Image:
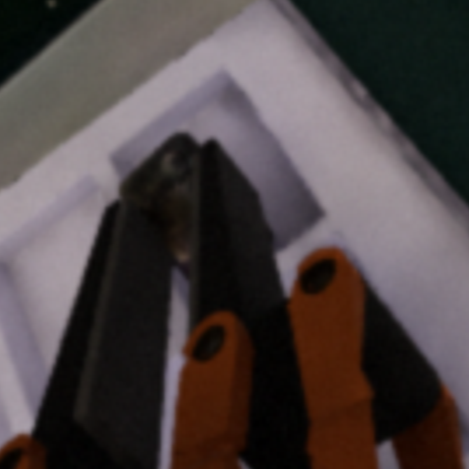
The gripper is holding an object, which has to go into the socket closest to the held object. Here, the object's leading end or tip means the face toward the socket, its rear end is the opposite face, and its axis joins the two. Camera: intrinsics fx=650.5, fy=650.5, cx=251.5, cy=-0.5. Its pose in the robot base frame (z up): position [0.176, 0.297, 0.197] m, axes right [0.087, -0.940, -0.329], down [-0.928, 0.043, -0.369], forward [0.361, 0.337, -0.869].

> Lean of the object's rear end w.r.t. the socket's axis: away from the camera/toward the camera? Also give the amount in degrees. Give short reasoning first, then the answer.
Leading end at (195,213)
10 mm back along its center line: (186,223)
If it were straight, that would be at (179,209)
The difference has a component of 8.4 px toward the camera
At about 3.54 px/mm, that's 8.4 / 3.54 = 2.4 mm
Its rear end leans asin(2.4 / 10) = 14° that way, so its leading end points away from the camera
So: Toward, 14°
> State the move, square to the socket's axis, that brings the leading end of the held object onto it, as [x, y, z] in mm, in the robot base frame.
[9.3, 2.8, 0.0]
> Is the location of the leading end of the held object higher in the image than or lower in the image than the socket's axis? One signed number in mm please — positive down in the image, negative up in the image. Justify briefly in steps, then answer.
Leading end at (195,213), socket at (208,183)
Gap along the axis ≈ 13.2 mm
Pushed straight in, it lands at (214,217)
Its miss has a component of 31.4 px down in the image
Scale that way ≈ 3.61 px/mm
Offset = 31.4 / 3.61 = 8.7 mm
So: 8.7
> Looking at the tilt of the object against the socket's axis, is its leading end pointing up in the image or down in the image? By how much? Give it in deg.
Up, 16°
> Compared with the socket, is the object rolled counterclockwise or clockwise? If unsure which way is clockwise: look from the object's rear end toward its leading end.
Counterclockwise
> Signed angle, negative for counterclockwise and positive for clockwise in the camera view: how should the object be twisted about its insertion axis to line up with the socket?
4°
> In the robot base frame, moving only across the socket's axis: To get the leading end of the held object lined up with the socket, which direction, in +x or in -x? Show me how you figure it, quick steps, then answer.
Move down in the image ≈ -8.7 mm, along [-0.99, 0.17, 0.00]
Move away from the camera ≈ 4.4 mm, along [0.17, 0.99, 0.00]
x: -8.7 × -0.99 + 4.4 × 0.17 = 9.4 mm
So: +x
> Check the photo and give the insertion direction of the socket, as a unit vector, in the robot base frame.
[0.00, 0.00, -1.00]
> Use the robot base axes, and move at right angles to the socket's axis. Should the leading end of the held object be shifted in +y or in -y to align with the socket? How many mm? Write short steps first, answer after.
Move down in the image ≈ -8.7 mm, along [-0.99, 0.17, 0.00]
Move away from the camera ≈ 4.4 mm, along [0.17, 0.99, 0.00]
y: -8.7 × 0.17 + 4.4 × 0.99 = 2.9 mm
So: +y, 2.9 mm
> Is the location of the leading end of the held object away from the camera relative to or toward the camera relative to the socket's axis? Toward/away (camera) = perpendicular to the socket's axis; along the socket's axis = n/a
Toward
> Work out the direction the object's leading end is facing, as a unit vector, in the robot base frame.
[0.31, 0.19, -0.93]
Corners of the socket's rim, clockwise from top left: (106,155), (224,63), (327,215), (190,320)
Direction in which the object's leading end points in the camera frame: [0.16, 0.06, 0.99]
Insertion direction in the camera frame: [0.33, 0.37, 0.87]
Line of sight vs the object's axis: 20°
